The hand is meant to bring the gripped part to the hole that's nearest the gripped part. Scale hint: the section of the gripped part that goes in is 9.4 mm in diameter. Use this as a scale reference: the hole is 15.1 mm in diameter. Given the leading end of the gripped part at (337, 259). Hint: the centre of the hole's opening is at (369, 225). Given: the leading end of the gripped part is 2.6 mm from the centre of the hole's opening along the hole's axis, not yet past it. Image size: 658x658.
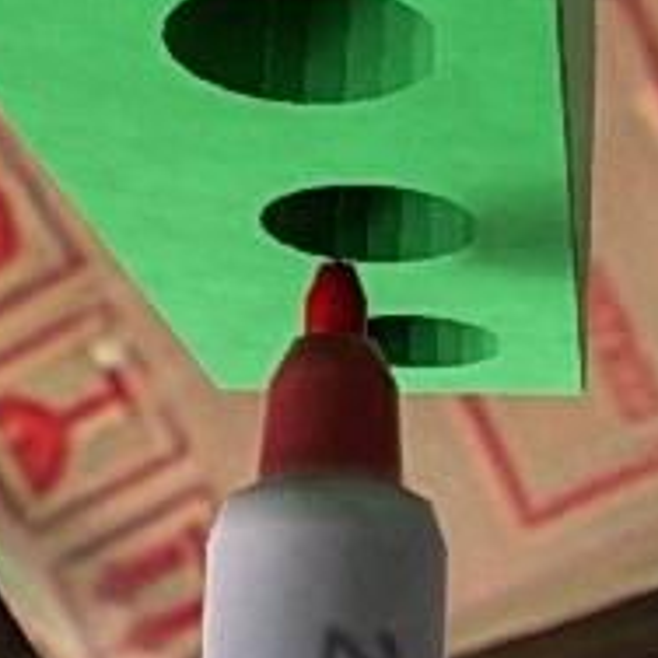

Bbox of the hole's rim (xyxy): [259, 184, 479, 262]
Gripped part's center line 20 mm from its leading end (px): (327, 547)
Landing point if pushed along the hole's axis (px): (339, 224)
